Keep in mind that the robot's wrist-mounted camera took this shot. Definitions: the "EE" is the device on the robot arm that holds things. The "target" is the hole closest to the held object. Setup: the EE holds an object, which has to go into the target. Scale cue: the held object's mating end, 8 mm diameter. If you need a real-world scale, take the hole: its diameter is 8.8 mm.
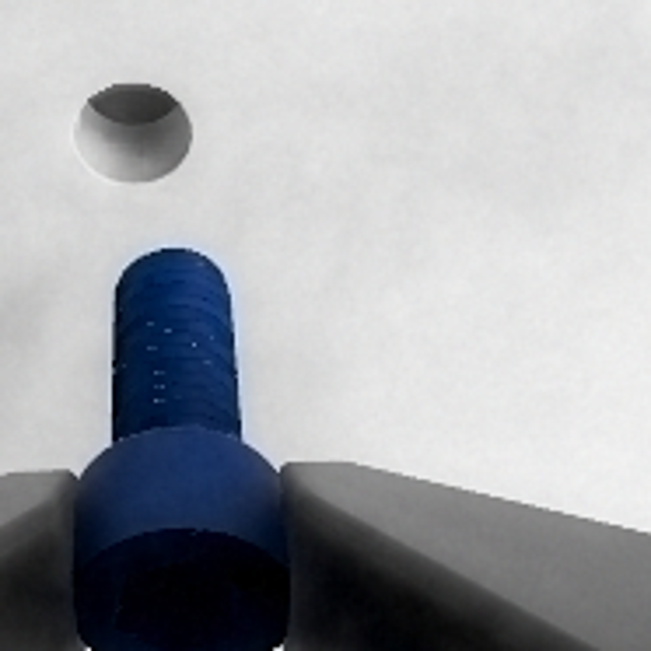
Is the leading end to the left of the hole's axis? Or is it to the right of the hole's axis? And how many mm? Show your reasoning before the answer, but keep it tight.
Leading end at [172, 295], hole at [132, 135]
Gap along the axis ≈ 17.0 mm
Pushed straight in, it lands at [170, 163]
Its miss has a component of 37.7 px to the right
Scale that way ≈ 12.83 px/mm
Offset = 37.7 / 12.83 = 2.9 mm
So: Right, 2.9 mm
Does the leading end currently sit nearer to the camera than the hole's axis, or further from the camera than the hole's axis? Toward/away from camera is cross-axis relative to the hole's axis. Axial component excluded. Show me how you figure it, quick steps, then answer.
Leading end at [172, 295], hole at [132, 135]
Gap along the axis ≈ 17.0 mm
Pushed straight in, it lands at [170, 163]
Its miss has a component of 27.5 px further from the camera
Scale that way ≈ 10.98 px/mm
Offset = 27.5 / 10.98 = 2.5 mm
So: Further
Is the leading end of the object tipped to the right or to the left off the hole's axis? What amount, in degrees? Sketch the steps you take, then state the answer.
Leading end at [172, 295]
20 mm back along its center line: [178, 502]
If it were straight, that would be at [176, 504]
The difference has a component of 2.2 px to the right
At about 17.16 px/mm, that's 2.2 / 17.16 = 0.1 mm
Its back end leans asin(0.1 / 20) = 0° that way
So: 0 degrees
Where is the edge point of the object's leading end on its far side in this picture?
[171, 341]
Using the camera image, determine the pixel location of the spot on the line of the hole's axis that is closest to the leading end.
[129, 266]
